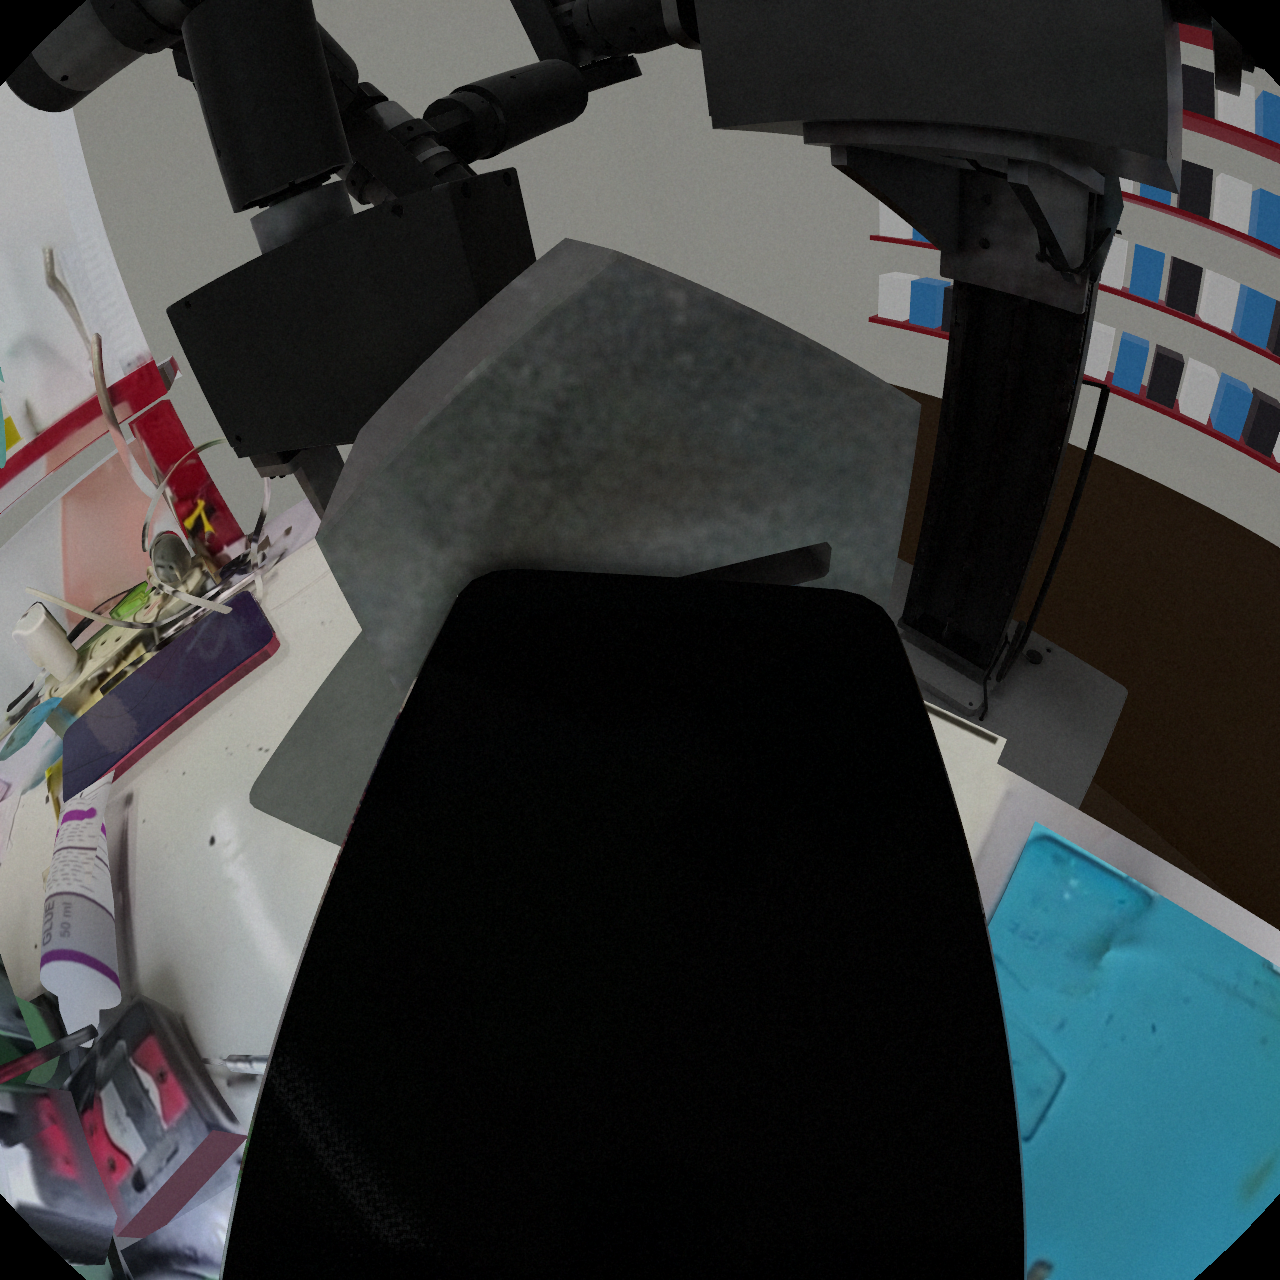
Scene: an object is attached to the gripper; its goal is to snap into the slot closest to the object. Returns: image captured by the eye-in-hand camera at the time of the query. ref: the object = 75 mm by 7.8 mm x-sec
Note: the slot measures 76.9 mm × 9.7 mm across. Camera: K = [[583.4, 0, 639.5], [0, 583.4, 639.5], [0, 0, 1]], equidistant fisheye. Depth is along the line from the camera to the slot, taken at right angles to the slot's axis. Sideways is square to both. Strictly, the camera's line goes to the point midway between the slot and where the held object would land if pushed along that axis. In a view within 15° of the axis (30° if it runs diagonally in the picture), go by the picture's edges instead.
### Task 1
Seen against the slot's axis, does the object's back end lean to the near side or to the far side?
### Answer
Near side
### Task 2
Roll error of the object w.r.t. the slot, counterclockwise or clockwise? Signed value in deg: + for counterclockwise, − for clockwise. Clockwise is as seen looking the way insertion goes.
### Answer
-8
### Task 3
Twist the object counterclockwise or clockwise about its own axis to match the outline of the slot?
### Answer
Counterclockwise
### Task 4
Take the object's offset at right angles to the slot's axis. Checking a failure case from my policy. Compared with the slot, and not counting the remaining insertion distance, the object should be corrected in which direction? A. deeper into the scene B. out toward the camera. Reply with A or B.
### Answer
A
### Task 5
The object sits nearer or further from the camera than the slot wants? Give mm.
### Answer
Nearer, 9.9 mm.
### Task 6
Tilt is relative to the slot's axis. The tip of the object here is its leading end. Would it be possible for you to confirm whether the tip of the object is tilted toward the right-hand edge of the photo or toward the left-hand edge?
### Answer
It is tilted toward the right-hand edge.
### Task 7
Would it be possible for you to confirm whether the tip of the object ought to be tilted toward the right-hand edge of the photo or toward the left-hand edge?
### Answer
It ought to be tilted toward the left-hand edge.
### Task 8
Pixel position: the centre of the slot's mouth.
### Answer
[660, 601]
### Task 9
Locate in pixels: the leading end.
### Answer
[677, 590]
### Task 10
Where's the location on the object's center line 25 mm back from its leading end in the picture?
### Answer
[672, 694]
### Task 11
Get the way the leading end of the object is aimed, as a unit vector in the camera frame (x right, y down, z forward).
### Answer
[0.08, -0.65, 0.75]
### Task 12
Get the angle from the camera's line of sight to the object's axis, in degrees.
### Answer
36°
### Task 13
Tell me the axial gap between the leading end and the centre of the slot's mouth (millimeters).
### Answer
10.6 mm
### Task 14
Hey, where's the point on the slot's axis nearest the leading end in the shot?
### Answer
[676, 635]
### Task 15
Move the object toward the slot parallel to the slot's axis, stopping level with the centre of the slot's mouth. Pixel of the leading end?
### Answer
[660, 557]
